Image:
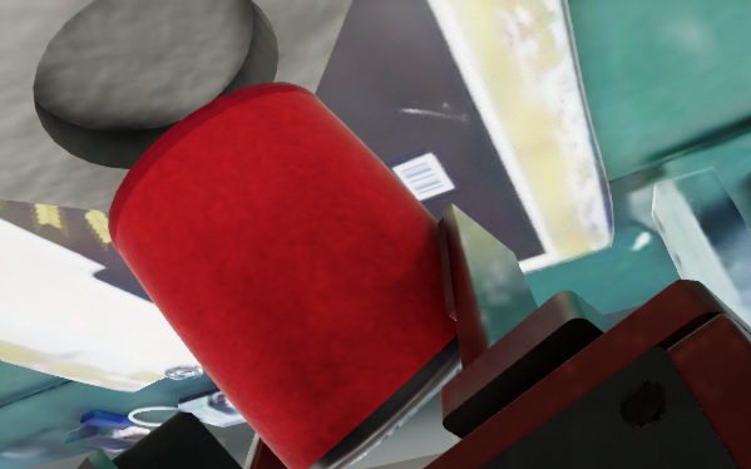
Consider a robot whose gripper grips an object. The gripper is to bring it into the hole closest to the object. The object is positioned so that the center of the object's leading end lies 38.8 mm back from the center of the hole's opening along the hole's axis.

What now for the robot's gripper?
Swing the object's rear end 8° left and 6° to the near side, pivoting on its leading end. Then guide it straight in.
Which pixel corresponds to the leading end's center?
[224, 175]
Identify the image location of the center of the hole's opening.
[172, 88]
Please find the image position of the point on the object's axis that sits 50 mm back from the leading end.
[328, 296]
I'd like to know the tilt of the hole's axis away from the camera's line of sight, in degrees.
48°
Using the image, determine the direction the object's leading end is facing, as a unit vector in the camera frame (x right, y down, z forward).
[-0.66, -0.73, 0.15]
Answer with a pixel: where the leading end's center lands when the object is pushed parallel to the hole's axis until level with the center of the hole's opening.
[169, 87]
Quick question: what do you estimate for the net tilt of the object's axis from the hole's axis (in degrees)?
10°
